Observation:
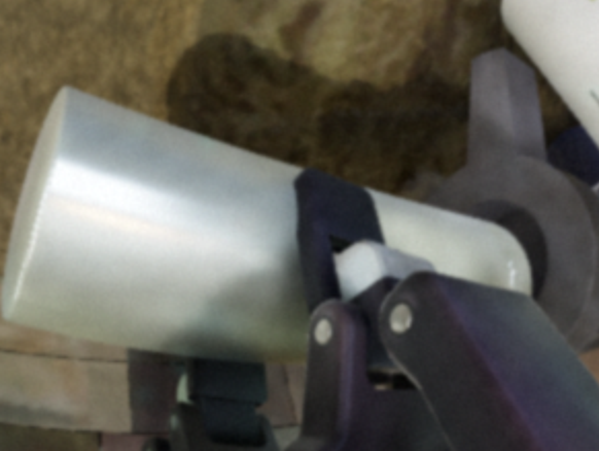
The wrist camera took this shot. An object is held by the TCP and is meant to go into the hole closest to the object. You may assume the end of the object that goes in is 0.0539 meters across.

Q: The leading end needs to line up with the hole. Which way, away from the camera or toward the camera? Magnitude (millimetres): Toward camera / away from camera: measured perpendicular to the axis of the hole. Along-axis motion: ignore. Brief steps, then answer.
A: Leading end at [470, 291], hole at [488, 265]
Gap along the axis ≈ 16.2 mm
Pushed straight in, it lands at [493, 292]
Its miss has a component of 9.4 px toward the camera
Scale that way ≈ 2.06 px/mm
Offset = 9.4 / 2.06 = 4.6 mm
Final answer: away, 4.6 mm
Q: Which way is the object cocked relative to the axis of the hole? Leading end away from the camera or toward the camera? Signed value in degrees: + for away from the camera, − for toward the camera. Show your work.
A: If it were straight, the object would be seen about 35° from end-on
It's seen about 36° from end-on
Its tail end leans 36 - 35 = 1° away from the camera, so its leading end points toward the camera
Final answer: -1
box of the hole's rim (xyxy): [435, 199, 547, 331]
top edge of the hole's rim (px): [496, 199]
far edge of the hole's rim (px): [436, 260]
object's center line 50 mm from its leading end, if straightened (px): [376, 281]
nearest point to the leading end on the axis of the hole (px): [465, 261]
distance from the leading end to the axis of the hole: 11.9 mm
